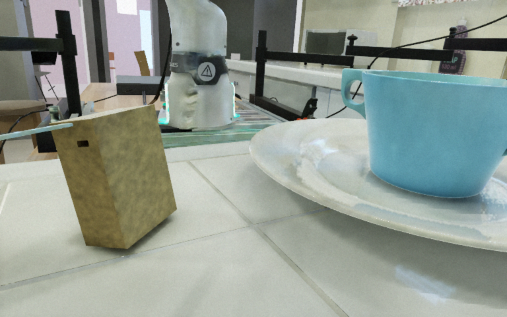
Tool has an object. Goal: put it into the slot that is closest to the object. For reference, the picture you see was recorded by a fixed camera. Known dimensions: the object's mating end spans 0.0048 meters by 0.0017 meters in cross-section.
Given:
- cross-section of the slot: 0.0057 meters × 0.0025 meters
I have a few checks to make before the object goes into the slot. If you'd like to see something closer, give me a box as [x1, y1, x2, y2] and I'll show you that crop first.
[0, 40, 140, 180]
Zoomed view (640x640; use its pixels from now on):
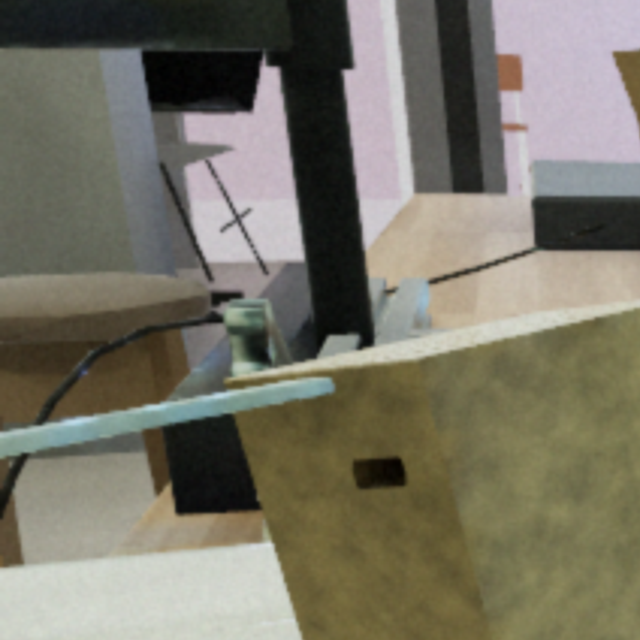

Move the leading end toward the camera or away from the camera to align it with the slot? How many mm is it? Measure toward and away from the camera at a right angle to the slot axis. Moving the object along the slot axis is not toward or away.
Toward, 0.9 mm

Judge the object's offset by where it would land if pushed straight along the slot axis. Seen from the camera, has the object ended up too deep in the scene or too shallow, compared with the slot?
Too deep

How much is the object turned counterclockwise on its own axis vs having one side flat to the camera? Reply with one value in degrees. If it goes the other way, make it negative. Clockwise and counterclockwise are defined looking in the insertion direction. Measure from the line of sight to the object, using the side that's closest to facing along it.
-5

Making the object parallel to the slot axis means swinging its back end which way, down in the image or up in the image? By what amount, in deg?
Down, 1°

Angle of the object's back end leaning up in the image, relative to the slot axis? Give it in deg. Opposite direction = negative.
1
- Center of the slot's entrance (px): (379, 473)
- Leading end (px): (315, 385)
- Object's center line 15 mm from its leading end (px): (137, 424)
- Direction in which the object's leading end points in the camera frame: [0.34, -0.28, 0.90]
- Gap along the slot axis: 1.9 mm
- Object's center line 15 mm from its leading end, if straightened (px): (139, 426)
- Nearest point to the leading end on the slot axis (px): (360, 479)
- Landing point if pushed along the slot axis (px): (335, 381)
